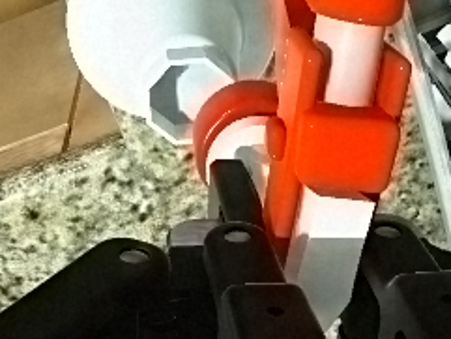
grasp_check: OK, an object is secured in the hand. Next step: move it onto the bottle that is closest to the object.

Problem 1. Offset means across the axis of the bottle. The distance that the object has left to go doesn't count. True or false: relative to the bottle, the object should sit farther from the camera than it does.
False
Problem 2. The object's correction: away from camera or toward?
Toward the camera.
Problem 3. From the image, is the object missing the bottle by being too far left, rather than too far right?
No
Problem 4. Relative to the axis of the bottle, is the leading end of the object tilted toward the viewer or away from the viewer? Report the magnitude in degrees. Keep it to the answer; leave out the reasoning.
toward, 0.7 deg
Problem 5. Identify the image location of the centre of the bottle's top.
(190, 102)
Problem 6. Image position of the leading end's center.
(250, 134)
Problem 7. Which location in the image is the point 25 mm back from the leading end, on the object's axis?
(263, 176)
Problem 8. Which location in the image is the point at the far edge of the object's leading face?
(262, 183)
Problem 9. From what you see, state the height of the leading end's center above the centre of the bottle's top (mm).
5 mm
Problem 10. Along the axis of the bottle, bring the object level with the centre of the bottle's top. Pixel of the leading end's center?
(247, 127)
